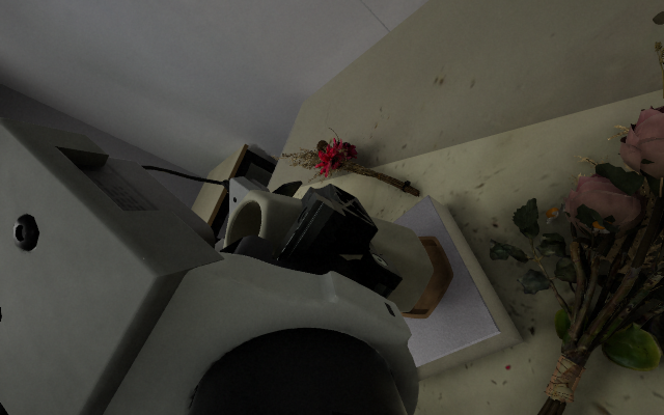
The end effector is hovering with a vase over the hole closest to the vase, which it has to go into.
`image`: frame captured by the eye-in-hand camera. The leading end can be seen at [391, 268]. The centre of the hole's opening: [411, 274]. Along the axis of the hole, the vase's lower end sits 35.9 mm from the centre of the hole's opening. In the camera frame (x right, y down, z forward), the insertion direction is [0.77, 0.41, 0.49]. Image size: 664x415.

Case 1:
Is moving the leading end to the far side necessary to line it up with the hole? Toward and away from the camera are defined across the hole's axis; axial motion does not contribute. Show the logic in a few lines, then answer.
Leading end at [391, 268], hole at [411, 274]
Gap along the axis ≈ 35.9 mm
Pushed straight in, it lands at [417, 280]
Its miss has a component of 7.7 px to the near side
Scale that way ≈ 0.88 px/mm
Offset = 7.7 / 0.88 = 8.8 mm
Answer: Yes
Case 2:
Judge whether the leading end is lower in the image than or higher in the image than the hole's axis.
Lower
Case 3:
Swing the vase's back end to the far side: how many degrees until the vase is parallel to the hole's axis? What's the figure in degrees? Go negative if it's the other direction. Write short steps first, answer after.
If it were straight, the vase would be seen about 45° from end-on
It's seen about 32° from end-on
Its back end leans 45 - 32 = 13° to the near side, so its leading end points to the far side
Answer: +13
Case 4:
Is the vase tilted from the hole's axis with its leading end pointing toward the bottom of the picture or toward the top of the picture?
Up
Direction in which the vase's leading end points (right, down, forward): [0.67, 0.29, 0.68]
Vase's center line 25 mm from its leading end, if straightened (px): [371, 259]
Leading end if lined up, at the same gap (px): [386, 262]
